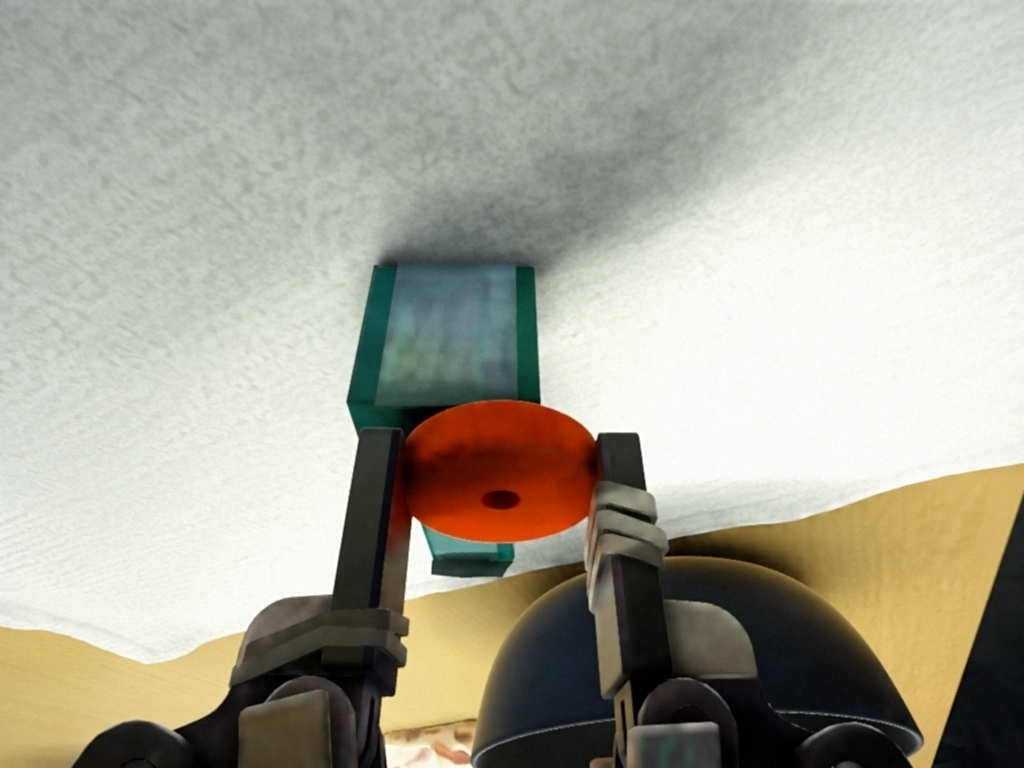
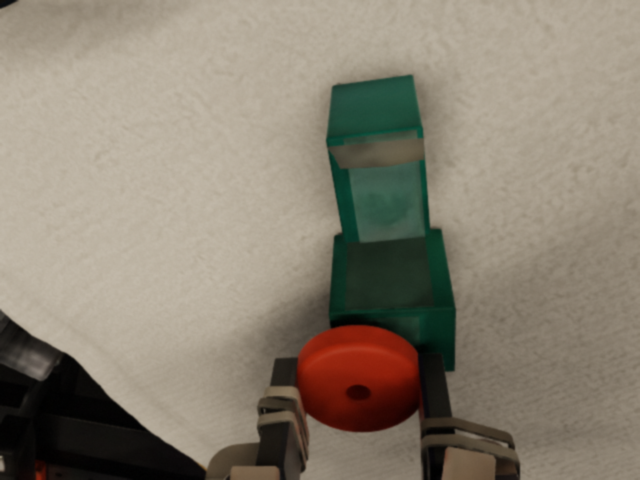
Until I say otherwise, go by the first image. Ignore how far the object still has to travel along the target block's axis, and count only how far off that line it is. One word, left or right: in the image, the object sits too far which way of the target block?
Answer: right
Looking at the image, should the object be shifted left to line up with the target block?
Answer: Yes
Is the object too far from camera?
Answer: No
